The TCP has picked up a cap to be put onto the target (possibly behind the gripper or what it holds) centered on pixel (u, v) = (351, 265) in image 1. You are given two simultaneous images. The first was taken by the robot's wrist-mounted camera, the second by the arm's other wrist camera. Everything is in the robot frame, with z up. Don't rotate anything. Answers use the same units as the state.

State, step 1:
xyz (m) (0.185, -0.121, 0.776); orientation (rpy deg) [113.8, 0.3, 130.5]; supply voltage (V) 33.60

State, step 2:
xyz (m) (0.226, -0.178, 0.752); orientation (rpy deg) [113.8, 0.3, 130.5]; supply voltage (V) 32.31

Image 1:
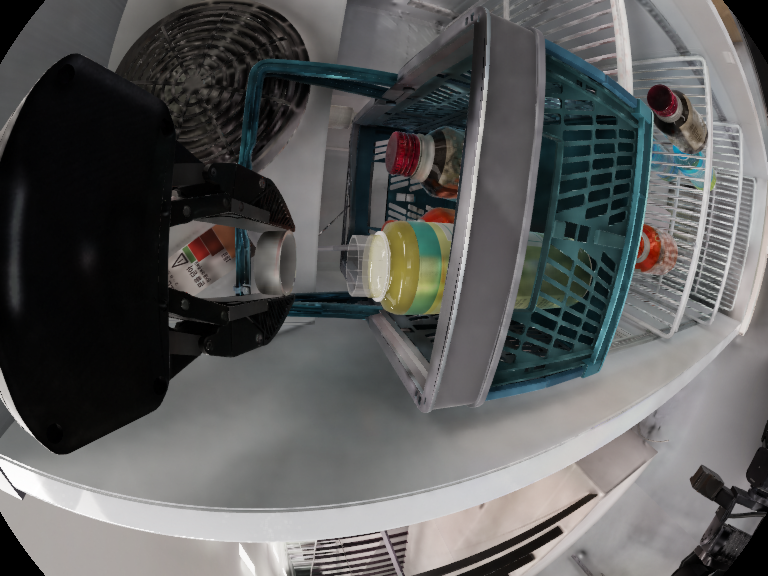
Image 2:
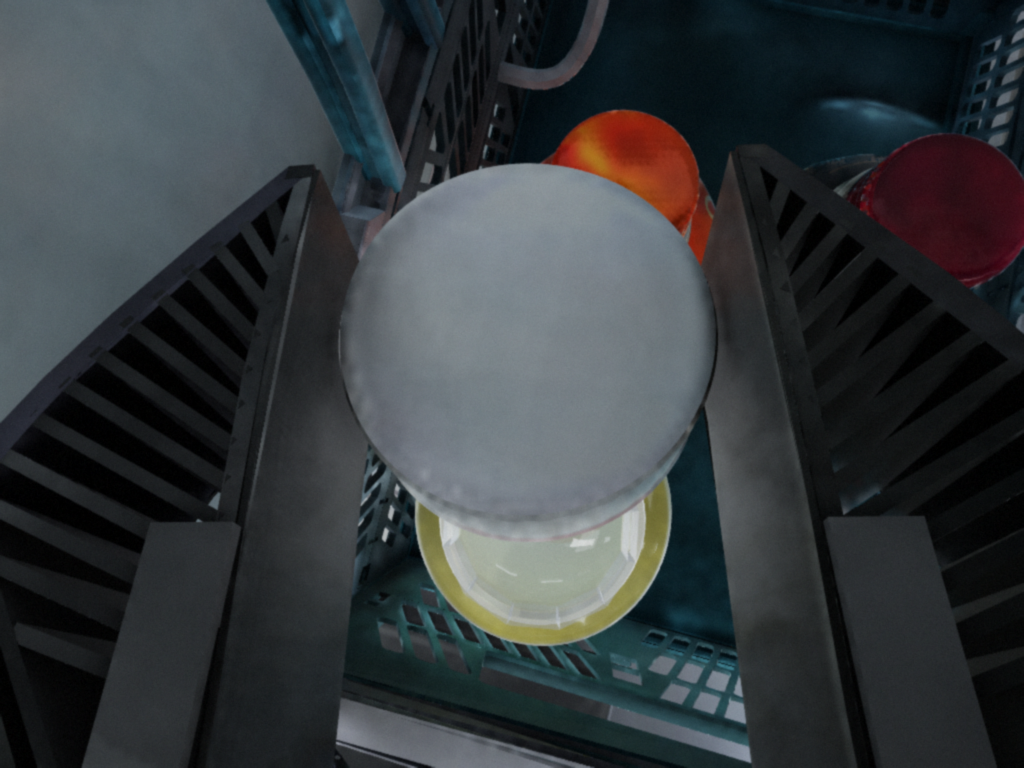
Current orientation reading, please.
[113.8, 0.3, 130.5]
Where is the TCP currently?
(0.226, -0.178, 0.752)
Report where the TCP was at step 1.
(0.185, -0.121, 0.776)
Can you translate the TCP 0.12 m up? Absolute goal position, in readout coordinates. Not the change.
(0.226, -0.178, 0.872)
